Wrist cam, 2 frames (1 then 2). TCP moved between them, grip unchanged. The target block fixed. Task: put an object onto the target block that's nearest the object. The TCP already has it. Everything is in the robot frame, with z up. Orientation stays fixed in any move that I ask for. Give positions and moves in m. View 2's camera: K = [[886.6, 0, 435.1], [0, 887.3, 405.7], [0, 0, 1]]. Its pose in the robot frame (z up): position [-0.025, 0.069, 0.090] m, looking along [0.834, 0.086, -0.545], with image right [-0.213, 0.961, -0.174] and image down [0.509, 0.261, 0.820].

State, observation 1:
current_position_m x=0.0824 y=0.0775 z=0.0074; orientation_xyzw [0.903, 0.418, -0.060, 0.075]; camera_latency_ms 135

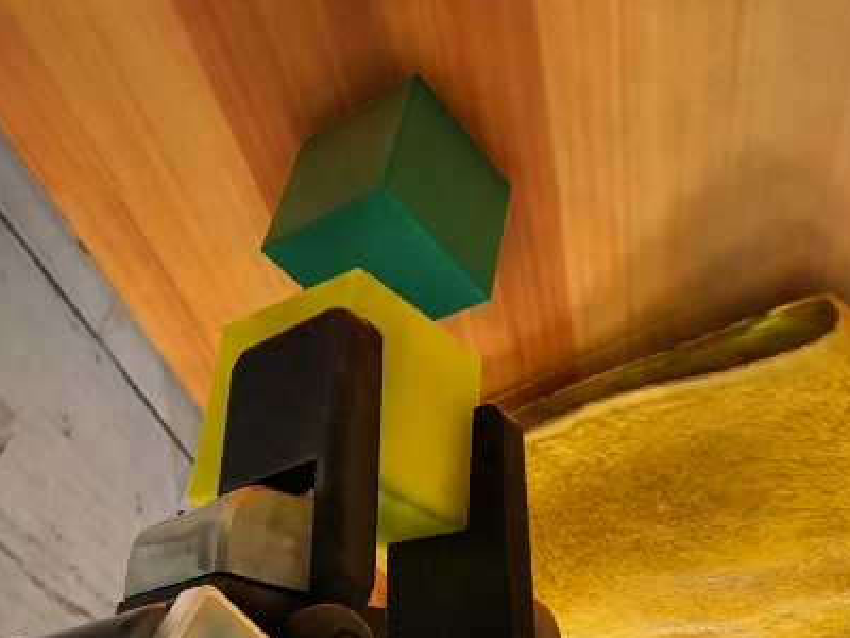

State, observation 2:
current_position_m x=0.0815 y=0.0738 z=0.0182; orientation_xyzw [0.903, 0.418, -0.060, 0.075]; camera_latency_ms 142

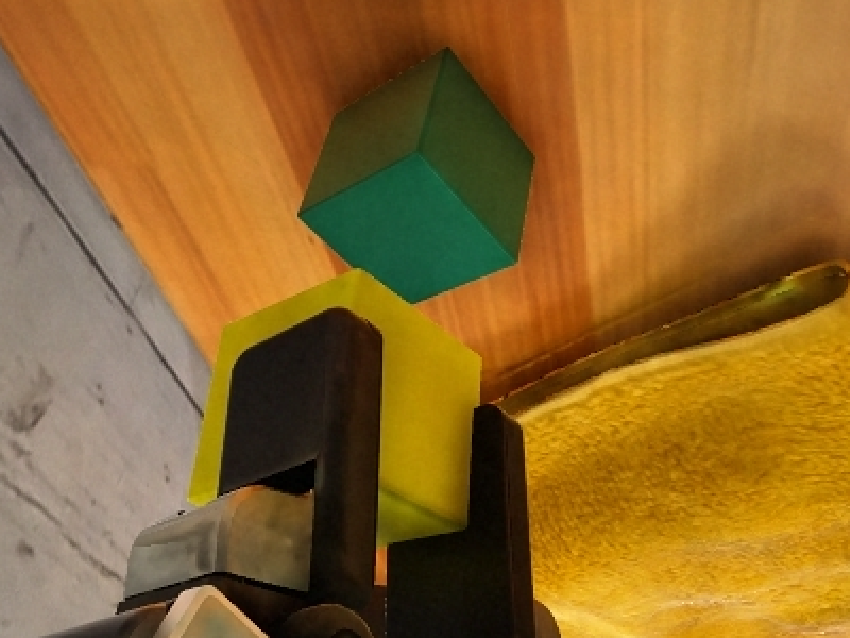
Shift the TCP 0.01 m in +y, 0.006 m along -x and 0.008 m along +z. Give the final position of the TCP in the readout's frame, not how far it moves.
x=0.0755 y=0.0838 z=0.0262

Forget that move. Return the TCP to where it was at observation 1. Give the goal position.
x=0.0824 y=0.0775 z=0.0074
